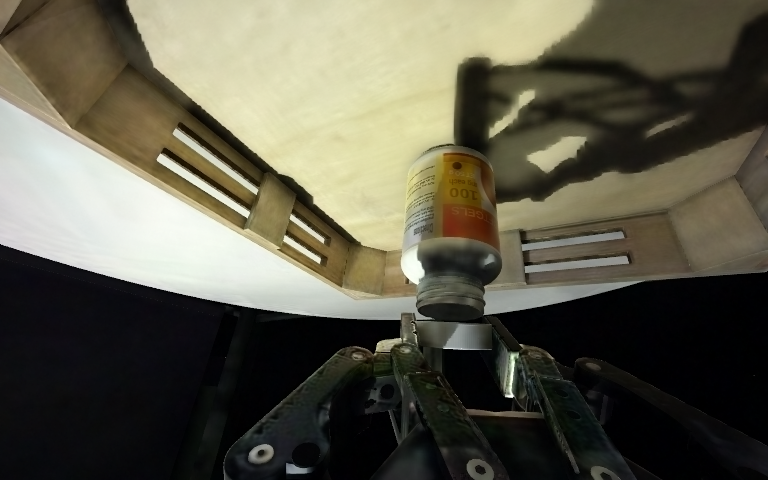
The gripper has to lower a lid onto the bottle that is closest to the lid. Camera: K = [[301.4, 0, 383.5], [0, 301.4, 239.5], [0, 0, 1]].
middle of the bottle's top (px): [450, 312]
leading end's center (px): [450, 322]
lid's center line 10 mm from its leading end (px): [450, 343]
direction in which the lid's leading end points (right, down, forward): [0.04, -0.96, 0.27]
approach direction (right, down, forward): [0.10, -0.87, 0.47]
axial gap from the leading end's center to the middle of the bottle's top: 6.0 mm
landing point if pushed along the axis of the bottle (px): [450, 311]

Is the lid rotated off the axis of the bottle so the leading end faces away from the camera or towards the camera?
towards
